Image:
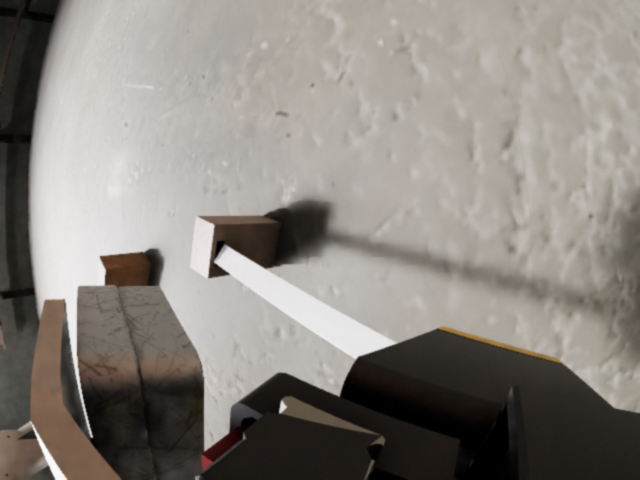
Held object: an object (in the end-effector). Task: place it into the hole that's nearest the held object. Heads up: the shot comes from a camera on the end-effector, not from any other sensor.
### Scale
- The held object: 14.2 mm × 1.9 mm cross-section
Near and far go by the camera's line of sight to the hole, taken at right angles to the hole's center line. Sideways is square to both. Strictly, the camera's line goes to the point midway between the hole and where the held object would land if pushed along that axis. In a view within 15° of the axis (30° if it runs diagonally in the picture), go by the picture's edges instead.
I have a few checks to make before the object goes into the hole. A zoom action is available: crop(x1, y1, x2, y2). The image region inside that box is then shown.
crop(200, 200, 300, 300)
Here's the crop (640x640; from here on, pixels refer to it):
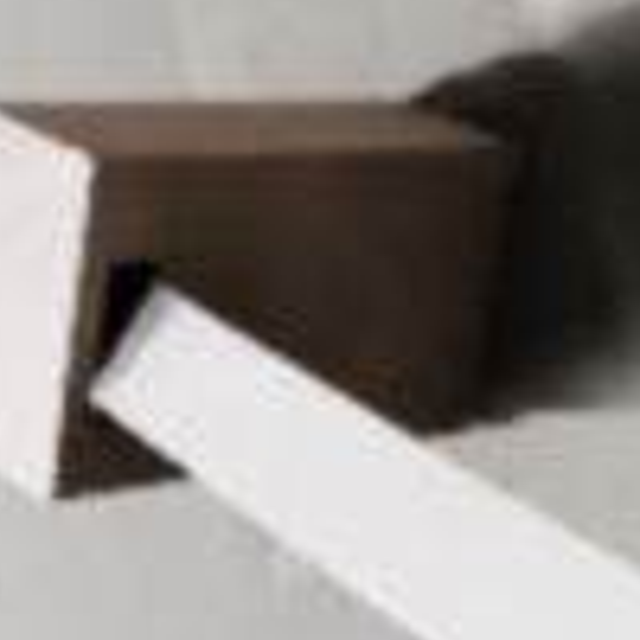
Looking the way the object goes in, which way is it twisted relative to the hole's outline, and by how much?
Clockwise, 28°
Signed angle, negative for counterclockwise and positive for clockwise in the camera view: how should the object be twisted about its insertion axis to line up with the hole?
-28°
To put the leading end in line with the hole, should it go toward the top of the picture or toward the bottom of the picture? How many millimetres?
down, 0.6 mm
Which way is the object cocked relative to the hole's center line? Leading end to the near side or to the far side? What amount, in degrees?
far side, 10 degrees
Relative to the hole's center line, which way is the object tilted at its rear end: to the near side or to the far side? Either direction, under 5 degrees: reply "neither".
near side
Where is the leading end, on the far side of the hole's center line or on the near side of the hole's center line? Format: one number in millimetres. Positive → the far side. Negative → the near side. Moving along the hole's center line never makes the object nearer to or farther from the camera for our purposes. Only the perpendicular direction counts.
-0.4
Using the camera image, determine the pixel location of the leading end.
(129, 343)
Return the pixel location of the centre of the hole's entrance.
(123, 346)
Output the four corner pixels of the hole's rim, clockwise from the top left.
(109, 262), (160, 258), (137, 427), (87, 434)
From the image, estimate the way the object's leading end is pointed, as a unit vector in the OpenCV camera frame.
[-0.68, -0.27, 0.68]
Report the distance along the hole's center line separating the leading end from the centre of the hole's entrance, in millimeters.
0.9 mm
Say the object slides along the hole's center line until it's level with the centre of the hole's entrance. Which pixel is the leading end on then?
(123, 340)
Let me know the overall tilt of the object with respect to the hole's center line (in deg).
10 degrees
